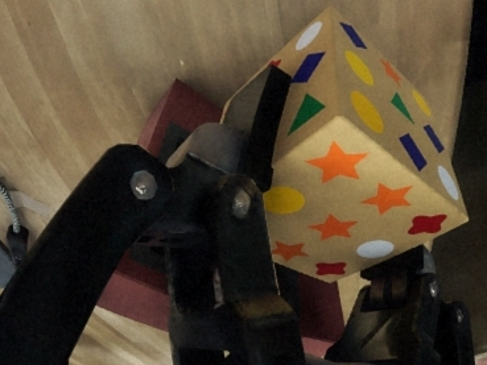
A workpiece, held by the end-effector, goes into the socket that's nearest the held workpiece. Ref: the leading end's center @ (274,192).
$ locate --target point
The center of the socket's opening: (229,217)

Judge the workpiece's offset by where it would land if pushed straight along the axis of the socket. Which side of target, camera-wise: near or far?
Far.
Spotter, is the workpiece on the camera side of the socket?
No
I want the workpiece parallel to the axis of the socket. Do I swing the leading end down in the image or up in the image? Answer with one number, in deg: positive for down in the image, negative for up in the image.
4
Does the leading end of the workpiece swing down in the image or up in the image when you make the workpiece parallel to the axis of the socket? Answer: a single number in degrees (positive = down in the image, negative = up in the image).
4
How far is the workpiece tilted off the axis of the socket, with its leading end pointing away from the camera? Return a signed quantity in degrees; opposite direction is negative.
7
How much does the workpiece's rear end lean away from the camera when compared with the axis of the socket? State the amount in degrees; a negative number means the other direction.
-7
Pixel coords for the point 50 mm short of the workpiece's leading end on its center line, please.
(383,117)
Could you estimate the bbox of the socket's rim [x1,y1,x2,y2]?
[149, 134, 289, 304]
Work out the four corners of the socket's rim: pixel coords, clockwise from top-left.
(179,134), (281,195), (289,304), (149,249)
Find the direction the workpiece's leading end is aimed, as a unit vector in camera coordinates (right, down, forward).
[-0.71, 0.51, 0.48]
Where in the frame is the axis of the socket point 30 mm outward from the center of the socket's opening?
(279,174)
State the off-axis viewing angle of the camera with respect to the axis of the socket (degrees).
49°
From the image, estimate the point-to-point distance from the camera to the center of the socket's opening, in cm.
14.2 cm
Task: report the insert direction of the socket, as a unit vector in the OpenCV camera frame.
[-0.71, 0.60, 0.37]
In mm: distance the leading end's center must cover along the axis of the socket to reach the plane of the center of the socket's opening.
21.1 mm
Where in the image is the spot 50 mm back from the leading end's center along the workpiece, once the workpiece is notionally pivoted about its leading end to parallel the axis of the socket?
(379,105)
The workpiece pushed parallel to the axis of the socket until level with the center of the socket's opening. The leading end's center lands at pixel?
(240,220)
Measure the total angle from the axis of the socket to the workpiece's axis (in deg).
8°
